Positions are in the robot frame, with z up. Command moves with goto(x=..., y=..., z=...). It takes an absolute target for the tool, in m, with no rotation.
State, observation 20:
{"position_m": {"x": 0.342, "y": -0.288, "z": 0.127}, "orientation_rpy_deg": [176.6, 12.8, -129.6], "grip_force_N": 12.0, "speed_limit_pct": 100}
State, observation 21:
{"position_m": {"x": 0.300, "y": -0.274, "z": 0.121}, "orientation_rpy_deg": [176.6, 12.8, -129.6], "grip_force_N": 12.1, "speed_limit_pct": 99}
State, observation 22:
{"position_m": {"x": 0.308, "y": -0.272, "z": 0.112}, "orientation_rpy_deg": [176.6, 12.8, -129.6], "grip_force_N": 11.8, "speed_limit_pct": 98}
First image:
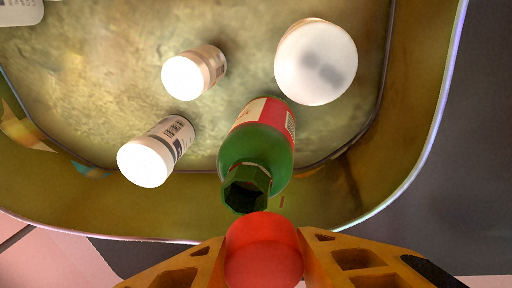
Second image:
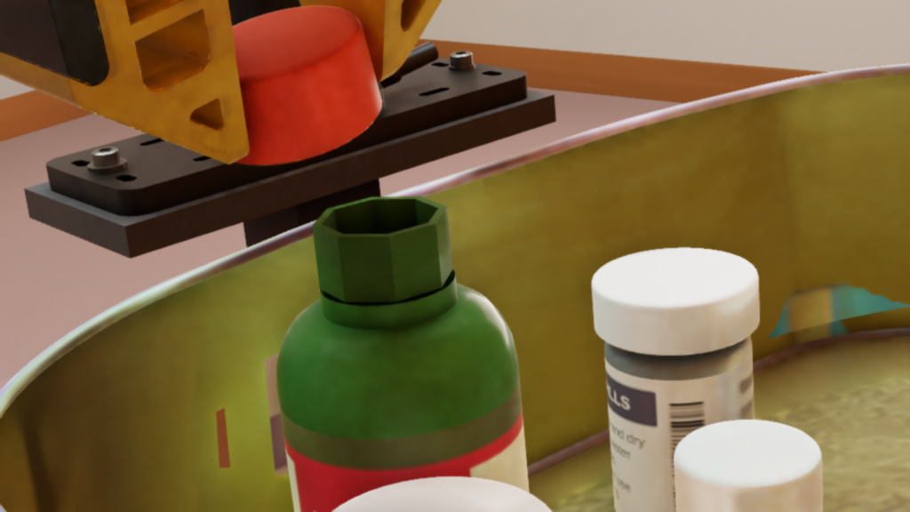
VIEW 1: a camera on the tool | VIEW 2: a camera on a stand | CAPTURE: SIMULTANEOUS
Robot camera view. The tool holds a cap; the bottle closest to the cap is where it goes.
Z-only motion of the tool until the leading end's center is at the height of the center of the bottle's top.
goto(x=0.308, y=-0.272, z=0.095)
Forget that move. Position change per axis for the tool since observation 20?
{"x": -0.034, "y": 0.016, "z": -0.015}
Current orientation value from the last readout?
[176.6, 12.8, -129.6]
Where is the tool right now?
{"x": 0.308, "y": -0.272, "z": 0.112}
